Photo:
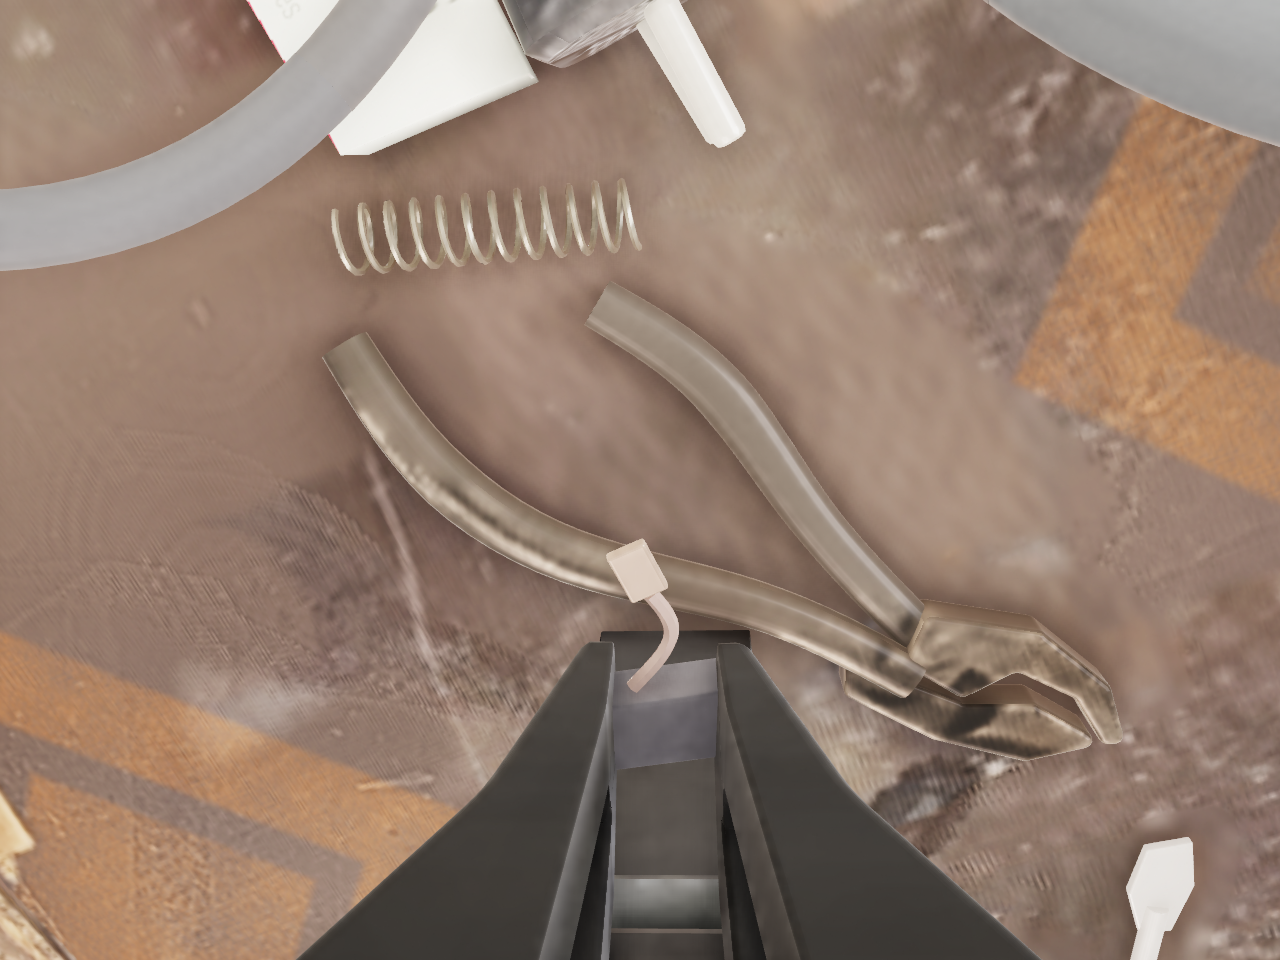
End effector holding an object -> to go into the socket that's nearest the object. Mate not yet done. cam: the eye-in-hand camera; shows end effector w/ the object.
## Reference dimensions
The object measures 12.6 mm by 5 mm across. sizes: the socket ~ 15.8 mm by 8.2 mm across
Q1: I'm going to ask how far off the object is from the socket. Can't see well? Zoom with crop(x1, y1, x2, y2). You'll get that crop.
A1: crop(380, 190, 1150, 960)
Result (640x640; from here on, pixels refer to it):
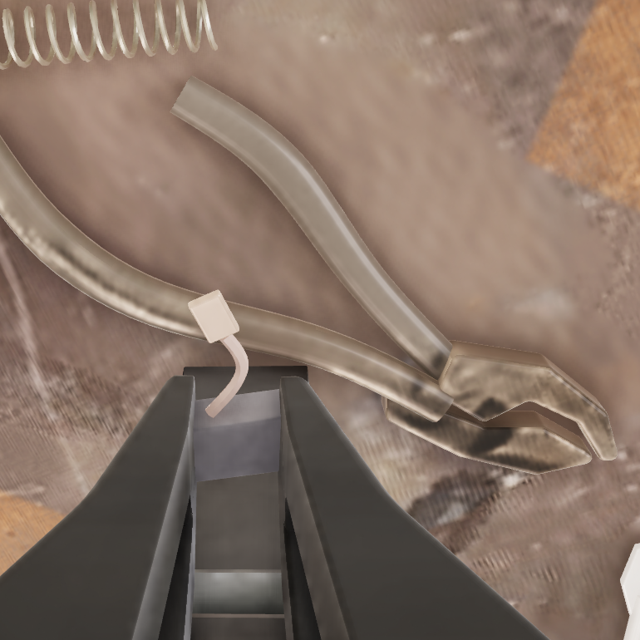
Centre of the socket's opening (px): (243, 592)
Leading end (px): (237, 462)
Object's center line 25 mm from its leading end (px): (231, 317)
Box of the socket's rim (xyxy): [184, 572, 301, 614]
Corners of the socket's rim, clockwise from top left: (188, 572), (298, 572), (301, 614), (184, 613)
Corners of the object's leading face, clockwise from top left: (188, 454), (279, 442), (287, 471), (192, 484)
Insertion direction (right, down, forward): [0.03, 0.95, 0.32]
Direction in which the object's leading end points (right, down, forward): [0.04, 0.81, 0.58]
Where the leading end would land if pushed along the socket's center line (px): (241, 594)
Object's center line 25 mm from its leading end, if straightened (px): (231, 285)
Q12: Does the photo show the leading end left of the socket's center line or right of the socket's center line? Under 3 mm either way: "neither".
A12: neither
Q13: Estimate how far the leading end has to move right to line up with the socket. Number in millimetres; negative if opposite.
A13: +0.3
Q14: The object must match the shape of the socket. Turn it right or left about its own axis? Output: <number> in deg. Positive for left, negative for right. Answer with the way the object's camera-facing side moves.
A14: +10
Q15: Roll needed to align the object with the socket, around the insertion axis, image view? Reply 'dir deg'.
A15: cw 10
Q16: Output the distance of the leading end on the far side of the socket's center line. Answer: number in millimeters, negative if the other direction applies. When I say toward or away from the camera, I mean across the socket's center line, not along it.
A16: -0.3
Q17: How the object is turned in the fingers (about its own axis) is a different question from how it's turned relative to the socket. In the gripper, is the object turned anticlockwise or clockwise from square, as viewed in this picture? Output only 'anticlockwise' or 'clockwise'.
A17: anticlockwise
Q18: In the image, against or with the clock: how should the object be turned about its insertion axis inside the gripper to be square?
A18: with the clock
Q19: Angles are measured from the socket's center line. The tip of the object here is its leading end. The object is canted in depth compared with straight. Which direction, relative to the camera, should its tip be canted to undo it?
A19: Toward the camera
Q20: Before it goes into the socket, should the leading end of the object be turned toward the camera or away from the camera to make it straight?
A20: toward
